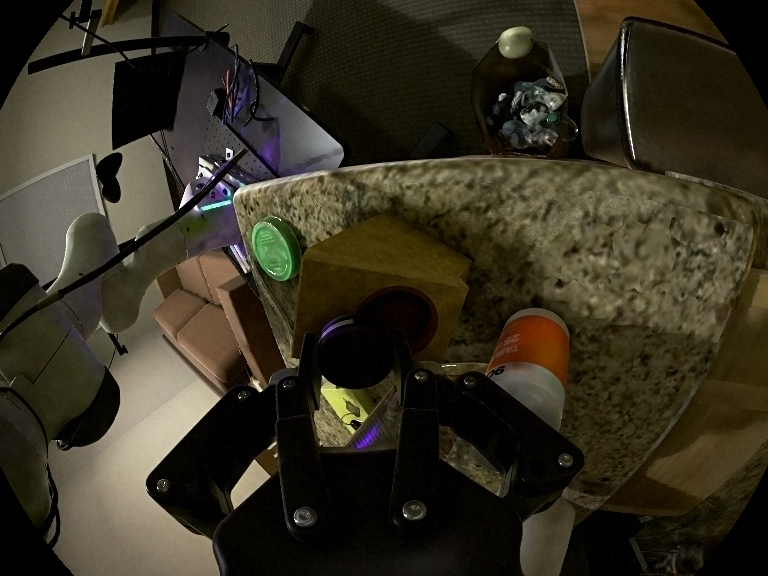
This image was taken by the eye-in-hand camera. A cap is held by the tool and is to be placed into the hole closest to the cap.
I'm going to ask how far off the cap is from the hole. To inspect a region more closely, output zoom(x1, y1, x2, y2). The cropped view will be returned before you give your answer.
zoom(240, 200, 480, 440)
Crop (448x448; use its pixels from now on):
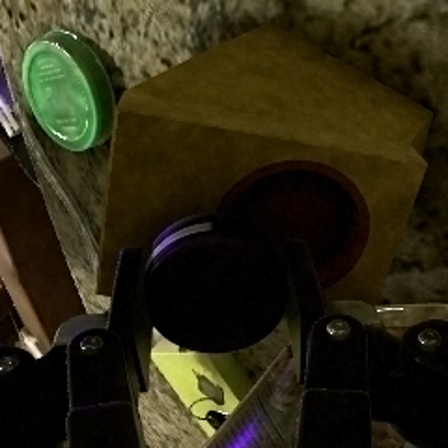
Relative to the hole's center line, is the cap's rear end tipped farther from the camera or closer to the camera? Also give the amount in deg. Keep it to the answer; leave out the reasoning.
0 degrees
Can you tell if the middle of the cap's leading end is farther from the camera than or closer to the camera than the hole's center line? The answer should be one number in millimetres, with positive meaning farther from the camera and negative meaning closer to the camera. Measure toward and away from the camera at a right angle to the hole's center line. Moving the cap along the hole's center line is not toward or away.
4
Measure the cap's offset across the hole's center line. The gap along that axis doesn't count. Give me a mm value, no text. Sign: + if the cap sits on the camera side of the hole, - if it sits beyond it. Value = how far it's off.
-4
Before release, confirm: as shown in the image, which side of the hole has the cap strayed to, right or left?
Left
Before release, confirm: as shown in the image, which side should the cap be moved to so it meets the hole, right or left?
Right
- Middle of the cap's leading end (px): [214, 271]
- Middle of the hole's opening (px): [291, 234]
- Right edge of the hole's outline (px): [360, 222]
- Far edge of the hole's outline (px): [298, 290]
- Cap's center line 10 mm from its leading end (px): [215, 292]
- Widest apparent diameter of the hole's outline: 141 px
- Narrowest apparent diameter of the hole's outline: 119 px
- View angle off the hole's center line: 32 degrees
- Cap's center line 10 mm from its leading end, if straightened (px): [215, 292]
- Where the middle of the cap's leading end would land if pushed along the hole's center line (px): [214, 260]
